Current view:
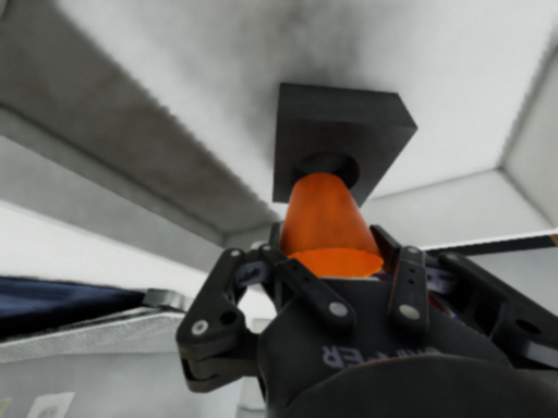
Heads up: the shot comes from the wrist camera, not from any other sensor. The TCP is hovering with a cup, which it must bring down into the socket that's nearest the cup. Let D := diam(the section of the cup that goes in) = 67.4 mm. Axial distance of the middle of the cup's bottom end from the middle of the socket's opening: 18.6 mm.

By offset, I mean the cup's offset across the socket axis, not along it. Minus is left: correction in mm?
6.6 mm
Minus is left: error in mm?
-6.6 mm
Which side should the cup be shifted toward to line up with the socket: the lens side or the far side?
the far side
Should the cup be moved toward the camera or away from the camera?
away from the camera
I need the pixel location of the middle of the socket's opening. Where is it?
x=323, y=178
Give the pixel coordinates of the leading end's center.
x=318, y=190
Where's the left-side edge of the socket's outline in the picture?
x=289, y=182
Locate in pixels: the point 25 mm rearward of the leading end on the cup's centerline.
x=320, y=211
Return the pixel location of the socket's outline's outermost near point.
x=321, y=151
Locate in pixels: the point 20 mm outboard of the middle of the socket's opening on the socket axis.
x=325, y=193
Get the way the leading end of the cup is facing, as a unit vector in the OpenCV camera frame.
[0.03, -0.81, 0.58]
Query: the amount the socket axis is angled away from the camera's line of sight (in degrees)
48
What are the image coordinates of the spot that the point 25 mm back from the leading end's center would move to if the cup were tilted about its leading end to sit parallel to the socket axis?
x=319, y=211
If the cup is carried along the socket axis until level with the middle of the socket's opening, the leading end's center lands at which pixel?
x=316, y=176
